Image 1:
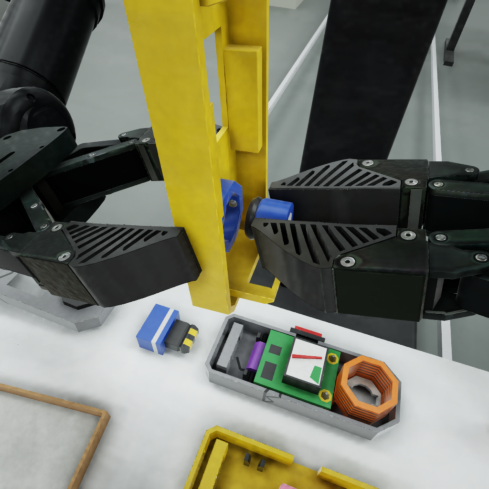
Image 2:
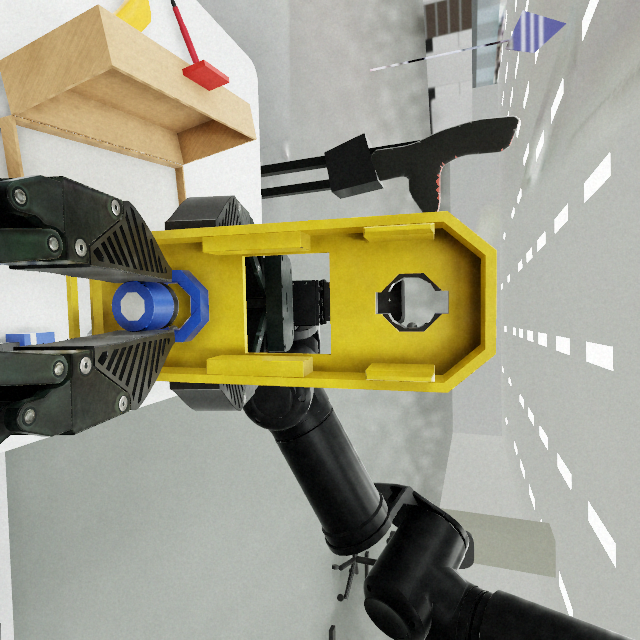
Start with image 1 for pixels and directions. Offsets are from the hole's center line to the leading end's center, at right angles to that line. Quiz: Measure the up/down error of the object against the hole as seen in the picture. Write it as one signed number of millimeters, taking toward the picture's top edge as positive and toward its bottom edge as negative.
+2.1 mm

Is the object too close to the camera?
Yes.

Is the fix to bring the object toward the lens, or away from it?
Away from the lens, 2.7 mm.

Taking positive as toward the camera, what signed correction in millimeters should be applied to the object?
-2.7 mm
